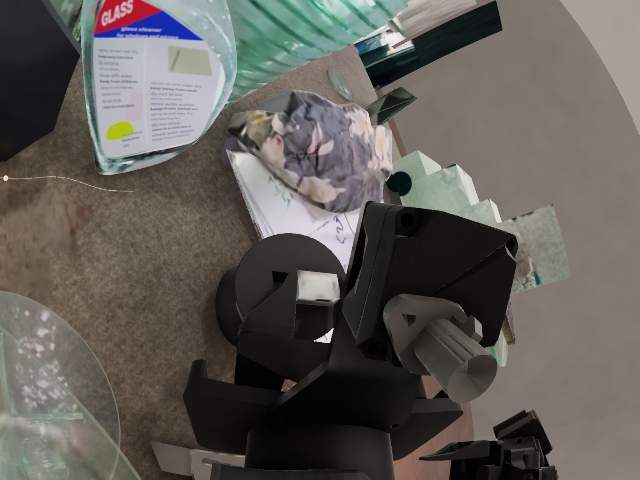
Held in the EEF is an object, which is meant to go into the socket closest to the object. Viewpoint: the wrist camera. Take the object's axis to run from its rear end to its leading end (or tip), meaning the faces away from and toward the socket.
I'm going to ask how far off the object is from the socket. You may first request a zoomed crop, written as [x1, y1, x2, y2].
[240, 210, 380, 350]
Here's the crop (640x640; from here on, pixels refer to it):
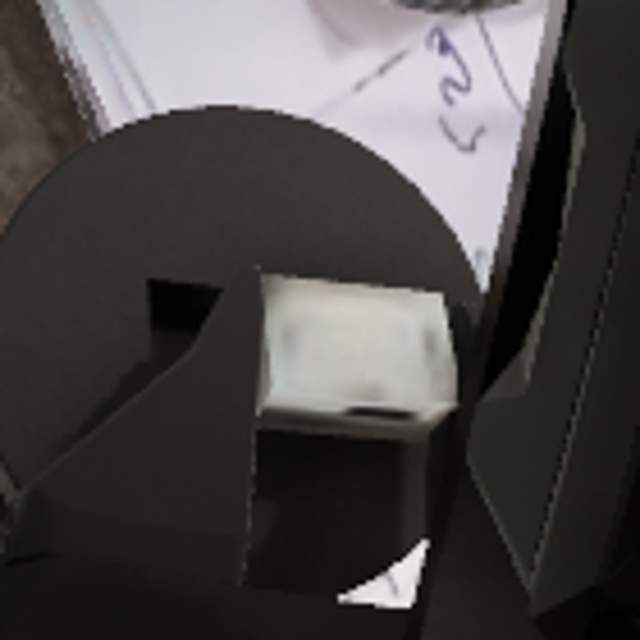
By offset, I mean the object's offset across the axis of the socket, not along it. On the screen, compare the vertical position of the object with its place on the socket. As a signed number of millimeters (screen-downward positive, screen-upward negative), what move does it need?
-6.5 mm
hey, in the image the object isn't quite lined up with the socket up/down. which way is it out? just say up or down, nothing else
down
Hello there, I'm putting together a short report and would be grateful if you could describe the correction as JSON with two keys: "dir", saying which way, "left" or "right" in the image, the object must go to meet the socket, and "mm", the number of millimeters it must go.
{"dir": "left", "mm": 12.3}
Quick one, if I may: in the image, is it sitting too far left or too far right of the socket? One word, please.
right
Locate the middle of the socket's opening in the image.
(241, 346)
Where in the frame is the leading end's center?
(335, 382)
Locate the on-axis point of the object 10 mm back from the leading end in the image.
(350, 358)
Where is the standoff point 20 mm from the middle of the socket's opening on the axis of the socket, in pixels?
(263, 305)
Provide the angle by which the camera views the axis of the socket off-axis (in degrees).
18°
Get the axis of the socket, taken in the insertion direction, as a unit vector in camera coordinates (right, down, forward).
[-0.23, 0.40, 0.89]
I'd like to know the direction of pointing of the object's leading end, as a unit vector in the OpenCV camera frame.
[-0.22, 0.48, 0.85]
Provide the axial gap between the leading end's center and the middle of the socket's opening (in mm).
7.3 mm
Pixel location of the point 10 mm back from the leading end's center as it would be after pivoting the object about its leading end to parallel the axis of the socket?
(351, 364)
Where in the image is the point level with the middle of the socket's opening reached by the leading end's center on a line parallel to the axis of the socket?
(325, 394)
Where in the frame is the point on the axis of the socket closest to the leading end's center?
(249, 332)
